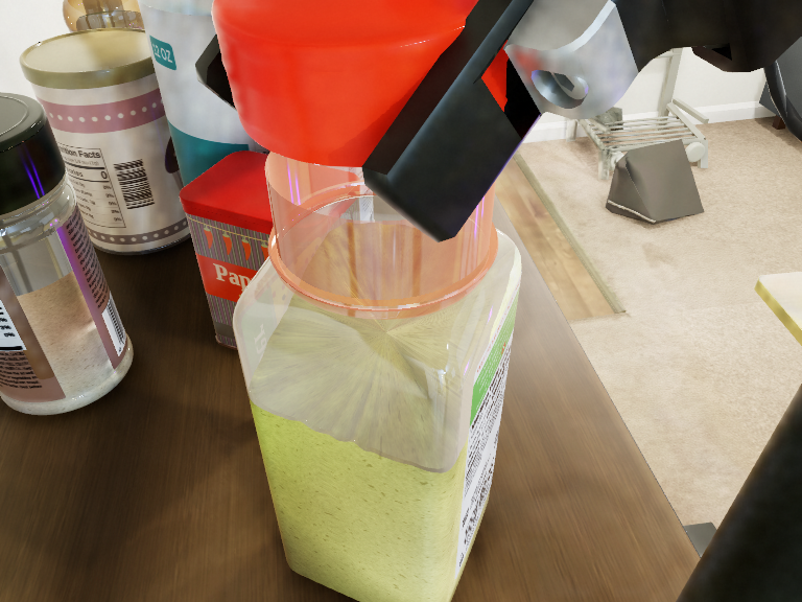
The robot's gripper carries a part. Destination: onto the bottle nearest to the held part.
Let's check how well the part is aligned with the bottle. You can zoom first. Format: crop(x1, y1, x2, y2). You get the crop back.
crop(120, 0, 600, 480)
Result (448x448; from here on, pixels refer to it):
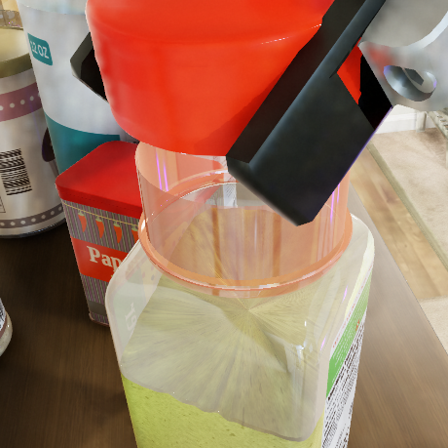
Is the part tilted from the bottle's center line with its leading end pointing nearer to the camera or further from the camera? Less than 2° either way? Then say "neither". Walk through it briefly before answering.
Leading end at [242, 83]
10 mm back along its center line: [236, 35]
If it were straight, that would be at [241, 33]
The difference has a component of 1.4 px nearer to the camera
At about 1.61 px/mm, that's 1.4 / 1.61 = 0.9 mm
Its tail end leans asin(0.9 / 10) = 5° that way, so its leading end points further from the camera
Answer: further
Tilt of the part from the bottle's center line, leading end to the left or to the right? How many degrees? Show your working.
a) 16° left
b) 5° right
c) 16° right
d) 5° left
Leading end at [242, 83]
10 mm back along its center line: [236, 35]
If it were straight, that would be at [241, 33]
The difference has a component of 4.4 px to the left
At about 5.06 px/mm, that's 4.4 / 5.06 = 0.9 mm
Its tail end leans asin(0.9 / 10) = 5° that way, so its leading end points to the right
Answer: b
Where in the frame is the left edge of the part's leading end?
[112, 96]
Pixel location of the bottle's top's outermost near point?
[247, 286]
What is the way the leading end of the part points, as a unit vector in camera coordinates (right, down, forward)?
[0.09, 0.71, 0.70]
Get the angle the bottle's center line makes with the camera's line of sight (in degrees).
57°
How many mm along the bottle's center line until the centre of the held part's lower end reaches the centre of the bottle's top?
33.3 mm
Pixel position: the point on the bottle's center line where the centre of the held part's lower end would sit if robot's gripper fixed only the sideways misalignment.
[242, 83]
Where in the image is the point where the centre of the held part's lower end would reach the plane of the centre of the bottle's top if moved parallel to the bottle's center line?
[245, 217]
